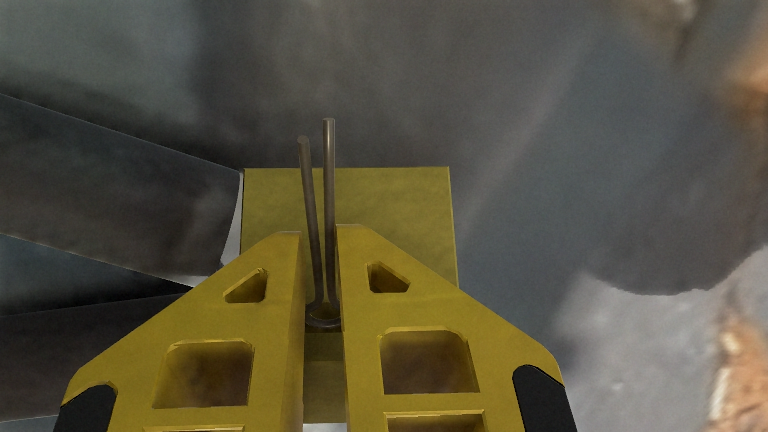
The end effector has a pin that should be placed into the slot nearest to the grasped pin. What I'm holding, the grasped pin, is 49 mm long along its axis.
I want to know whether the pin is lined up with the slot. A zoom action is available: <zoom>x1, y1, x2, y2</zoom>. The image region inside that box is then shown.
<zoom>240, 200, 420, 380</zoom>
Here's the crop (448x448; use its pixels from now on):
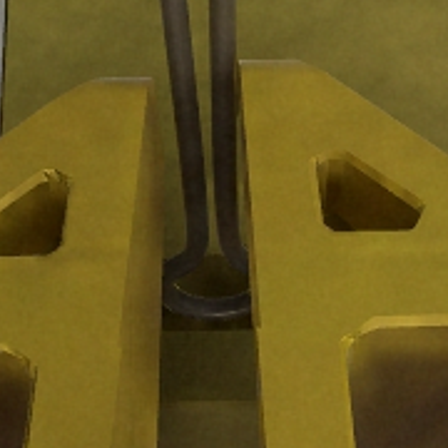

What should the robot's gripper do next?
Swing the pin's tail end 8 degrees towards the camera, pivoting on its leading end. Move the pin 1.5 mm right and 2.8 mm away from the camera. Then slide it straight in.
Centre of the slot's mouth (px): x=239, y=290
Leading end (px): x=218, y=314
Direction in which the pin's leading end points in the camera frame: [-0.02, 0.60, 0.80]
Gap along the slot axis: 2.8 mm
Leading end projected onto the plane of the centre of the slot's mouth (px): x=219, y=330
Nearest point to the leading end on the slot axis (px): x=238, y=274
